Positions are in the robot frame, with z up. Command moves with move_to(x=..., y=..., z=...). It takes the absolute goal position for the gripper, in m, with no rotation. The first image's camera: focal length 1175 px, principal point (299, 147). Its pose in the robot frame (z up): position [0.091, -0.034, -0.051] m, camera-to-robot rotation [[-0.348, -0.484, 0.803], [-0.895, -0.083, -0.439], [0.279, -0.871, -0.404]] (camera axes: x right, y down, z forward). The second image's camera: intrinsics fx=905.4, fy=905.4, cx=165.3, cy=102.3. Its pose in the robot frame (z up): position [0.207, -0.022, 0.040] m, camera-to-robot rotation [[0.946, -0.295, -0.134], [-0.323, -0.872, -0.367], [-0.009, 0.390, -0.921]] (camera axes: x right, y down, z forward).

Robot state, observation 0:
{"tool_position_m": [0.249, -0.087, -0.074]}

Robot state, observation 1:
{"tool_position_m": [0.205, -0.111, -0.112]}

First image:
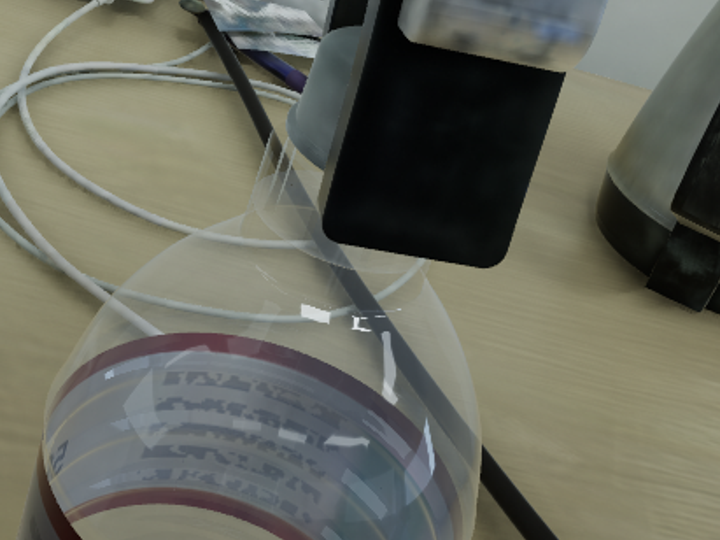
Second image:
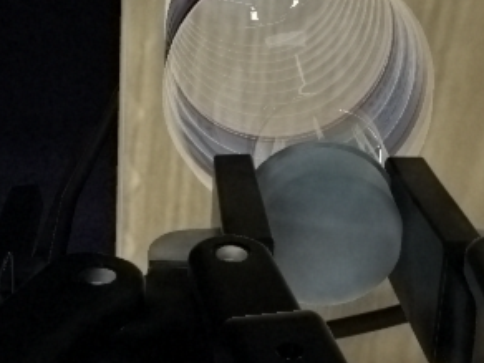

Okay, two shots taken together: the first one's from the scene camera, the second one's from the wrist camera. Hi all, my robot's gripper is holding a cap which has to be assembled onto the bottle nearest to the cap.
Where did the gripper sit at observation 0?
[0.249, -0.087, -0.074]
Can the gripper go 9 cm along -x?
move_to(x=0.115, y=-0.111, z=-0.112)
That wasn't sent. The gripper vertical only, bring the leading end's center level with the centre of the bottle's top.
move_to(x=0.205, y=-0.111, z=-0.115)
